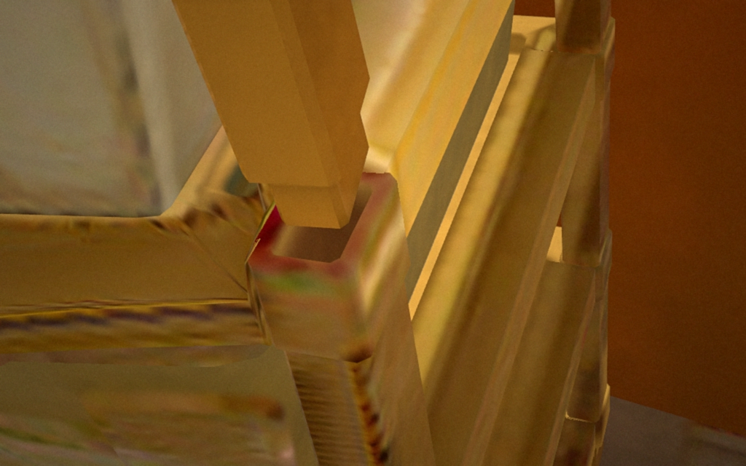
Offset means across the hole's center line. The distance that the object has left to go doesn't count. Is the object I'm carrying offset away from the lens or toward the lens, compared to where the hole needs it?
It's offset away from the lens.

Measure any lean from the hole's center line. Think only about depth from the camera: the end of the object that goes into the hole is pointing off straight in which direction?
Away from the camera

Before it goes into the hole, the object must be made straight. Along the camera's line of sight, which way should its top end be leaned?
Away from the camera

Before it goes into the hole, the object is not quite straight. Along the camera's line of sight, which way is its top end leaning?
Toward the camera

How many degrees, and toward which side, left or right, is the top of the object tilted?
4 degrees, left

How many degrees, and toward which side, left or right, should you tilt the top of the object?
4 degrees, right

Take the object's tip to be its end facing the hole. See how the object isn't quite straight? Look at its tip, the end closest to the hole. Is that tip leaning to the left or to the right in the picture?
Right

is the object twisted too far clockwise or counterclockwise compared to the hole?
counterclockwise

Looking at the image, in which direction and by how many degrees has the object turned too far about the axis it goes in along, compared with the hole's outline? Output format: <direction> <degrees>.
counterclockwise 6

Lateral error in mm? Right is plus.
2 mm

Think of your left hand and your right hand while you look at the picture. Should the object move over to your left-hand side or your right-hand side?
It should move over to the left-hand side.
